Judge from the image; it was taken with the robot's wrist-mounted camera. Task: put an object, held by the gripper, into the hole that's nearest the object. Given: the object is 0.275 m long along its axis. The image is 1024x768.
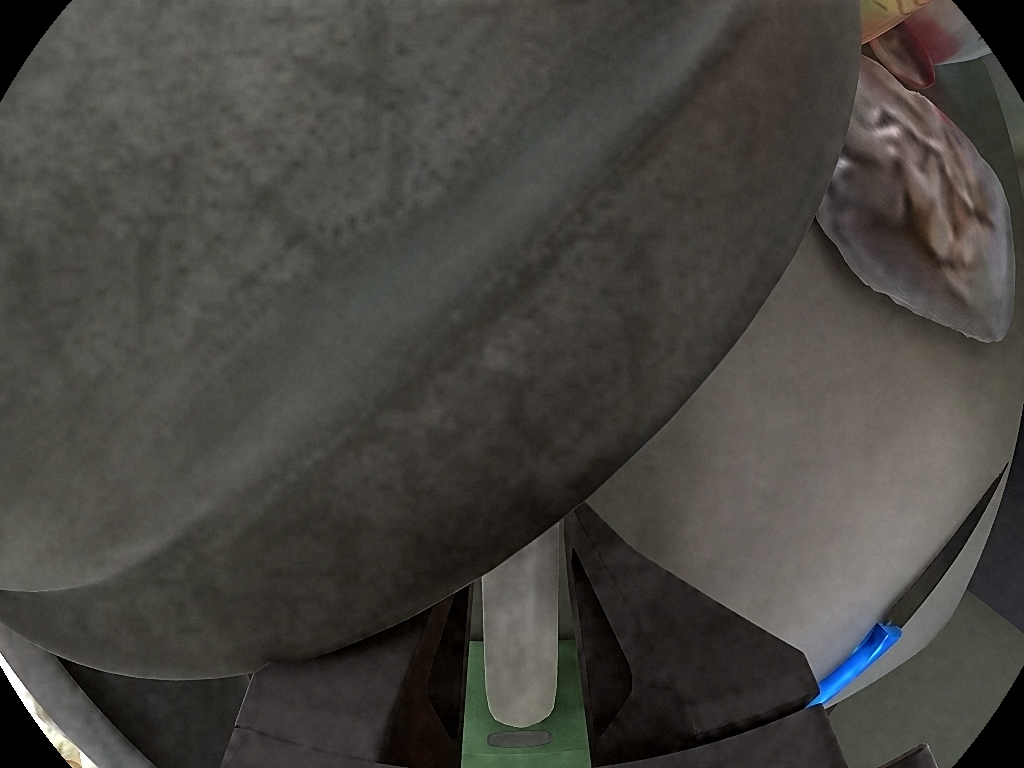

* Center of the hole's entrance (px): (519, 739)
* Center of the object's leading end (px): (521, 719)
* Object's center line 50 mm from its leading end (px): (521, 647)
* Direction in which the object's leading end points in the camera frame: [0.02, 0.98, 0.19]
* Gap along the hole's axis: 18.3 mm
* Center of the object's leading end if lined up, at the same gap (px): (522, 719)
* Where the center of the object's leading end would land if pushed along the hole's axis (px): (519, 739)

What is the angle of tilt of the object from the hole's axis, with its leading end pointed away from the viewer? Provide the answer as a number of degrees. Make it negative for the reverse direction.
+1.2

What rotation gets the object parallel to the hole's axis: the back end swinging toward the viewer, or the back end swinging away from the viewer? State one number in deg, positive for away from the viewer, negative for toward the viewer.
+1.2

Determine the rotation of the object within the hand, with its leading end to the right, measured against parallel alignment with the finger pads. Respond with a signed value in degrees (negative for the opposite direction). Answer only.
+0.3
